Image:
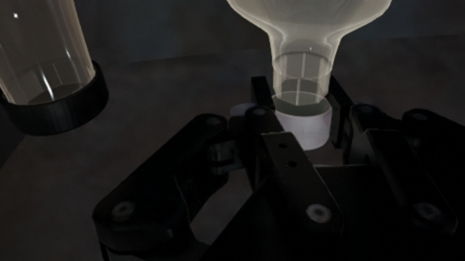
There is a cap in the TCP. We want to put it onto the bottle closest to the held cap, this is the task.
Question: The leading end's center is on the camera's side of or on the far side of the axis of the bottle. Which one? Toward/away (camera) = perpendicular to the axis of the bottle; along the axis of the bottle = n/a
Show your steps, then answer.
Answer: Leading end at x=299, y=103, bottle at x=299, y=90
Gap along the axis ≈ 5.6 mm
Pushed straight on, it lands at x=300, y=93
Its miss has a component of 3.4 px towards the camera
Scale that way ≈ 1.2 px/mm
Offset = 3.4 / 1.2 = 2.8 mm
Answer: Camera's side
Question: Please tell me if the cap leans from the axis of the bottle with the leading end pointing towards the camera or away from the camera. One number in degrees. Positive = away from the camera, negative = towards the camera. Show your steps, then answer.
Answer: Leading end at x=299, y=103
10 mm back along its center line: x=297, y=122
If it were straight, that would be at x=297, y=120
The difference has a component of 2.5 px towards the camera
At about 1.29 px/mm, that's 2.5 / 1.29 = 1.9 mm
Its rear end leans asin(1.9 / 10) = 11° that way, so its leading end points away from the camera
Answer: 11
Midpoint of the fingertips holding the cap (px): x=290, y=92
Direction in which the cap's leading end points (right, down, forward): [0.00, -0.92, -0.40]
